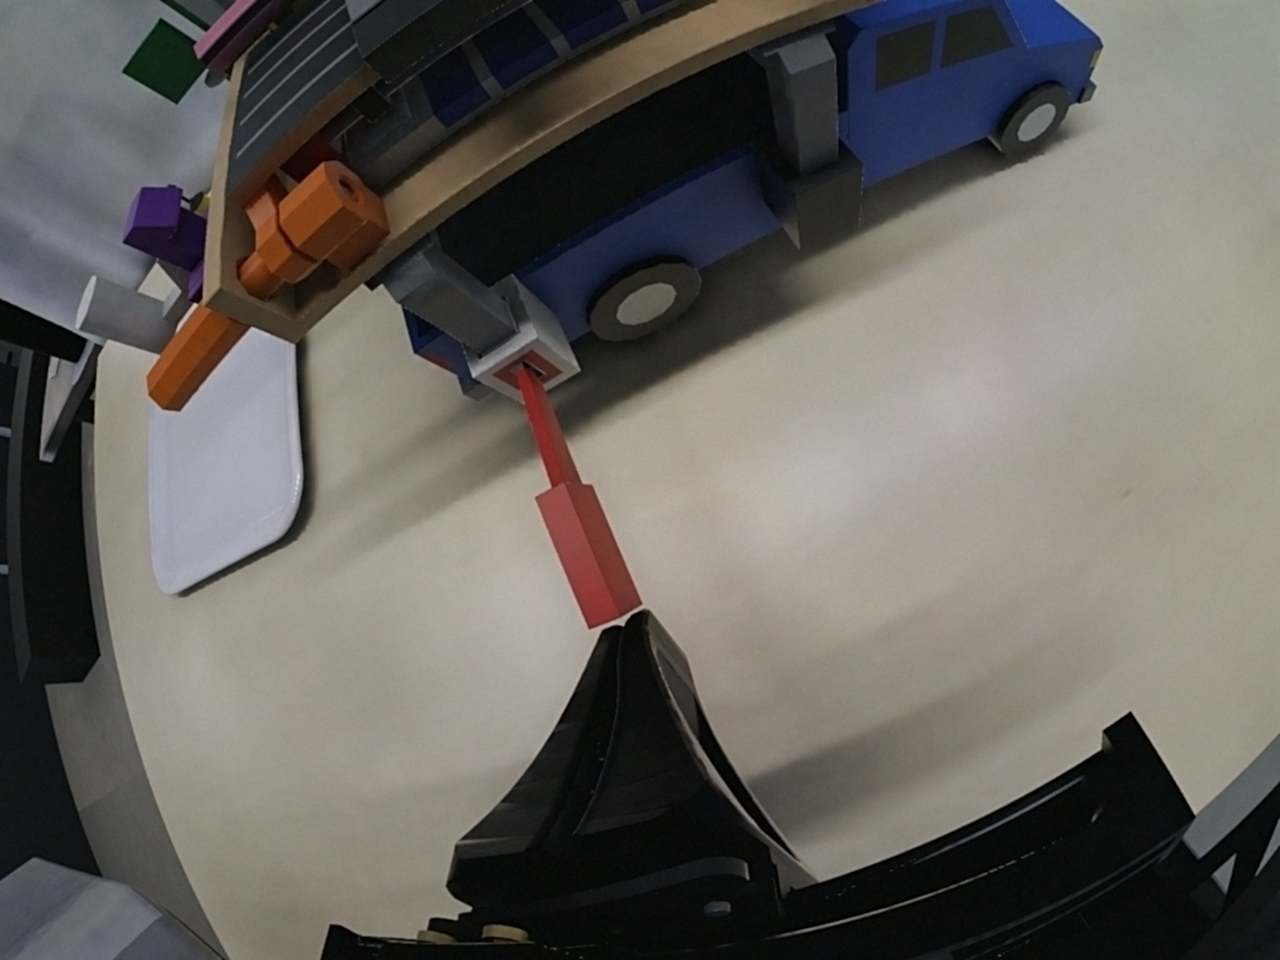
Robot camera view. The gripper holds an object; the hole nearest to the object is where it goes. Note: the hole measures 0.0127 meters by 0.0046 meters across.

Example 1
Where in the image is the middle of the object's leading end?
(525, 370)
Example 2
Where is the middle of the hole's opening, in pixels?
(528, 373)
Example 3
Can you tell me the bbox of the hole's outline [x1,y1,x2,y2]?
[510, 361, 546, 383]
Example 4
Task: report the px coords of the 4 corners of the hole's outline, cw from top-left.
(510, 370), (525, 361), (546, 375), (532, 383)
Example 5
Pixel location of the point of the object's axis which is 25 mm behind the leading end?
(556, 449)
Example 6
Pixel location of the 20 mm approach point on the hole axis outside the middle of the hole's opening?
(551, 431)
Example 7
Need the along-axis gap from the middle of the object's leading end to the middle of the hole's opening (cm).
0.2
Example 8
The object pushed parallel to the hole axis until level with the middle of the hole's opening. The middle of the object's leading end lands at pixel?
(522, 364)
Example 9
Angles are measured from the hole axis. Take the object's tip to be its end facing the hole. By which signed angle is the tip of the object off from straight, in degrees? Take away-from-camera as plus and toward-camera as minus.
-5°
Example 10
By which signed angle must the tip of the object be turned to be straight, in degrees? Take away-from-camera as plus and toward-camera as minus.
+5°
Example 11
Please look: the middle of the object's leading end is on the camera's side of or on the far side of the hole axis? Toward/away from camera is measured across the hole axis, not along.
Camera's side
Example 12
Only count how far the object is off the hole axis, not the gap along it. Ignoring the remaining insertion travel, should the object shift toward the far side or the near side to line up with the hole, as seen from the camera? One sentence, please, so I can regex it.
It should shift toward the far side.
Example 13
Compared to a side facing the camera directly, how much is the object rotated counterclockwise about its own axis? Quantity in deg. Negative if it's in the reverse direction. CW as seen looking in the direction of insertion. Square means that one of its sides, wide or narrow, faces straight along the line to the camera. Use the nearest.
22
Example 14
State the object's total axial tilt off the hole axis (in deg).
5
